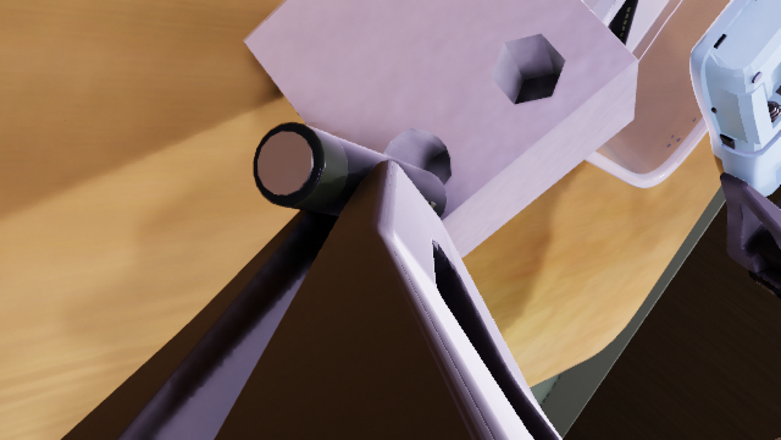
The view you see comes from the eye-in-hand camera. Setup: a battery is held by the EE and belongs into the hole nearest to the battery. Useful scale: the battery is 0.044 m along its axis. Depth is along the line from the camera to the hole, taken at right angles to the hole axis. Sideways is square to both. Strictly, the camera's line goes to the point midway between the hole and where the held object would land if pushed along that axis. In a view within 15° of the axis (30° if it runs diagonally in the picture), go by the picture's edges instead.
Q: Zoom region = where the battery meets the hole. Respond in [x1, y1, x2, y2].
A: [280, 100, 500, 320]
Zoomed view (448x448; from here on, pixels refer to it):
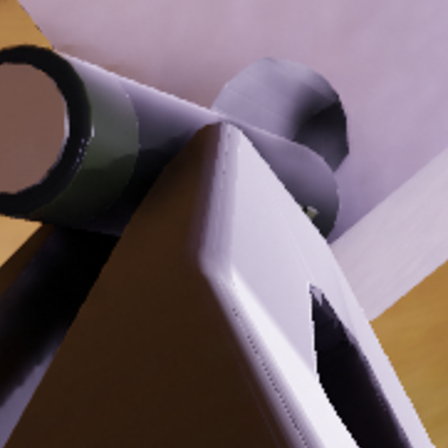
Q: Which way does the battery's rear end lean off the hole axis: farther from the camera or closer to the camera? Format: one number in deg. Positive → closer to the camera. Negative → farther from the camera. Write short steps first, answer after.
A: Leading end at [291, 205]
30 mm back along its center line: [122, 159]
If it were straight, that would be at [171, 165]
The difference has a component of 48.6 px farther from the camera
At about 13.81 px/mm, that's 48.6 / 13.81 = 3.5 mm
Its rear end leans asin(3.5 / 30) = 7° that way, so its leading end points closer to the camera
Answer: -7
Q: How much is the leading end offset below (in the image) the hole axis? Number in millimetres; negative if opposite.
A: 5.4
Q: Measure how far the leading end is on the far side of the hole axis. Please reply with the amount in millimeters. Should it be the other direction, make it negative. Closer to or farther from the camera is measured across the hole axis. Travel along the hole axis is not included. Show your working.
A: Leading end at [291, 205], hole at [276, 132]
Gap along the axis ≈ 1.6 mm
Pushed straight in, it lands at [296, 206]
Its miss has a component of 46.1 px closer to the camera
Scale that way ≈ 10.87 px/mm
Offset = 46.1 / 10.87 = 4.2 mm
Answer: -4.2
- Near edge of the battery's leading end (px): [340, 226]
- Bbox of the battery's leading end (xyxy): [239, 148, 344, 261]
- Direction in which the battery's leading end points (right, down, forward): [0.42, 0.08, 0.90]
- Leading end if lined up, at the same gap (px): [271, 129]
